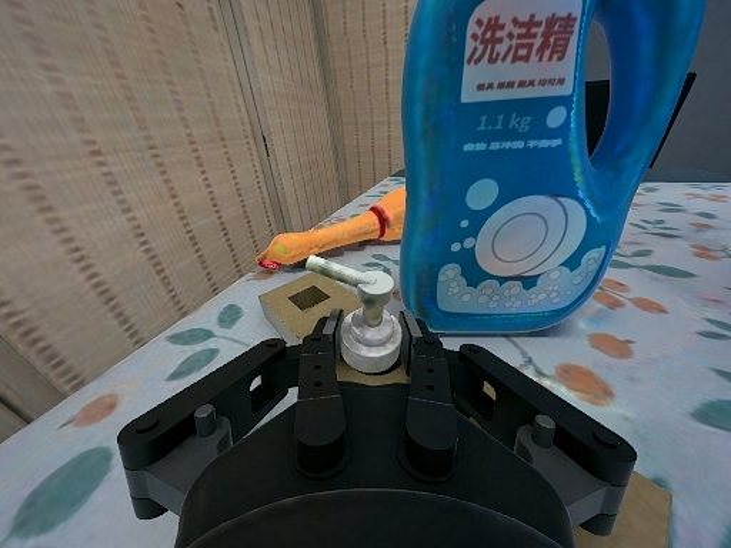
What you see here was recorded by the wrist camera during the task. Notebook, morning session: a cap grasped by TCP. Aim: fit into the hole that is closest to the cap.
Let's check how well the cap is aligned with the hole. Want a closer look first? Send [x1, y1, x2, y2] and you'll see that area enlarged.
[270, 200, 470, 400]
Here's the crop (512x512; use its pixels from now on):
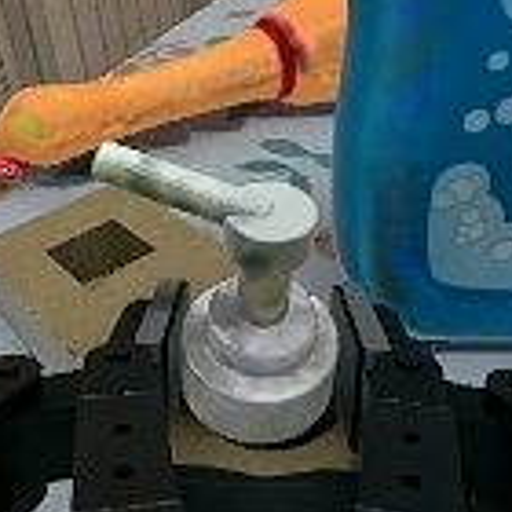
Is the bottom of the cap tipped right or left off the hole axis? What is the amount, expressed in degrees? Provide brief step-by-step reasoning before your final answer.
Bottom at (256, 375)
50 mm back along its center line: (270, 220)
If it were straight, that would be at (244, 200)
The difference has a component of 24.7 px right
At about 5.07 px/mm, that's 24.7 / 5.07 = 4.9 mm
Its rear end leans asin(4.9 / 50) = 6° that way, so its bottom points left
=> Left, 6 deg
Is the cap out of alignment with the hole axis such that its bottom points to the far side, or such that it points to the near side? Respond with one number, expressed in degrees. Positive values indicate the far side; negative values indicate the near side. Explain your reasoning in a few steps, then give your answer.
Bottom at (256, 375)
50 mm back along its center line: (270, 220)
If it were straight, that would be at (244, 200)
The difference has a component of 18.8 px to the near side
At about 2.77 px/mm, that's 18.8 / 2.77 = 6.8 mm
Its rear end leans asin(6.8 / 50) = 8° that way, so its bottom points to the far side
=> 8
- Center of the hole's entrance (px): (271, 385)
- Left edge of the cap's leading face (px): (181, 375)
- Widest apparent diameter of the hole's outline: 153 px
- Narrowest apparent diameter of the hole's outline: 119 px
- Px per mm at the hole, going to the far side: 3.2
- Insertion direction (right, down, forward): [0.06, 0.85, 0.52]
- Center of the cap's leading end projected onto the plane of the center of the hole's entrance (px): (257, 384)
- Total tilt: 10 deg
